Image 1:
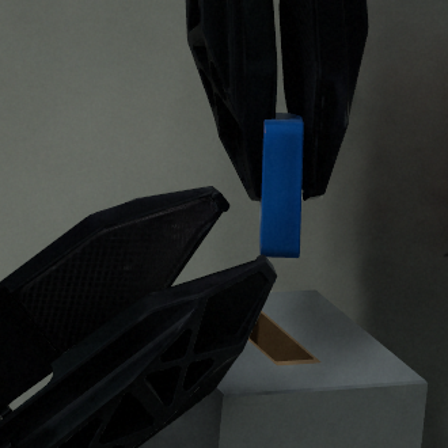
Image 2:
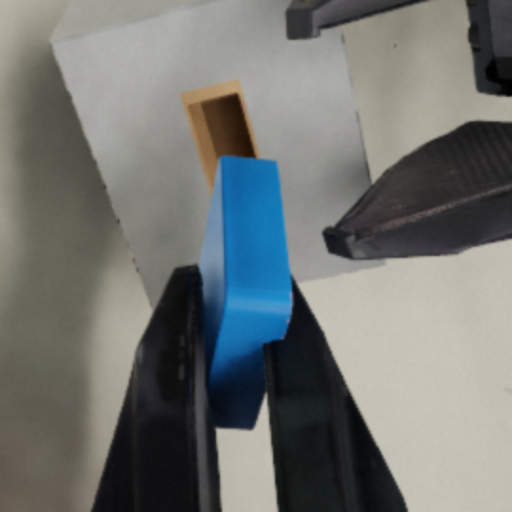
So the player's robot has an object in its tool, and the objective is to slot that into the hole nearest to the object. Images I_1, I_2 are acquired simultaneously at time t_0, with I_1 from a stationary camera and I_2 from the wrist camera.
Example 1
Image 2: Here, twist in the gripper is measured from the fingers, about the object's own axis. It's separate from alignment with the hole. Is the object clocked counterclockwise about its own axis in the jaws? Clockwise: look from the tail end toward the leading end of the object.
No

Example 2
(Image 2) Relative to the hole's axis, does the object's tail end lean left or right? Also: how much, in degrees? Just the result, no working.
1 deg right

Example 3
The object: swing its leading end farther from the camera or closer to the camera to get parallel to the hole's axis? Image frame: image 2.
Farther

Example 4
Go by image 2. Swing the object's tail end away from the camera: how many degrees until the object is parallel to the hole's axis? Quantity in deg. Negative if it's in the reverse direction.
-12

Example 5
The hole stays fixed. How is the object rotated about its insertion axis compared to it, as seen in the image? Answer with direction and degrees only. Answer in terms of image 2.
clockwise 23 degrees

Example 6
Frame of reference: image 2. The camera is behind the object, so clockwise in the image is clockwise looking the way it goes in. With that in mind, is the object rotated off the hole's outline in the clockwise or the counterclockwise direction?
It's rotated off in the clockwise direction.

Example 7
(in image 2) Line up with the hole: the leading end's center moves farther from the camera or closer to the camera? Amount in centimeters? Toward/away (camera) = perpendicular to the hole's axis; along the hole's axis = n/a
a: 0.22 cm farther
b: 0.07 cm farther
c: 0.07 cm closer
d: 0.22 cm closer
a

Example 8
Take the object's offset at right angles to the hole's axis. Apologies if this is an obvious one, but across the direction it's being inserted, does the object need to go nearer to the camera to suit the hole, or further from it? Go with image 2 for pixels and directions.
further
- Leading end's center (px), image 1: [278, 251]
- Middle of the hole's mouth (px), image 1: [267, 336]
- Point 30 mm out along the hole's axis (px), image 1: [278, 218]
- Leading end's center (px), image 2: [233, 222]
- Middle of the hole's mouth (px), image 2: [234, 173]
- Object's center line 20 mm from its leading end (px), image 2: [237, 311]
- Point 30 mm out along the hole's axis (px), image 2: [236, 257]
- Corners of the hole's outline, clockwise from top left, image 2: [187, 104], [238, 92], [277, 235], [230, 245]
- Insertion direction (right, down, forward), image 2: [0.01, -0.52, 0.86]
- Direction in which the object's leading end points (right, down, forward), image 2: [-0.01, -0.69, 0.73]
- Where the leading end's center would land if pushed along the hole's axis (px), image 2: [232, 163]
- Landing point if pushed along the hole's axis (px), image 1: [270, 339]
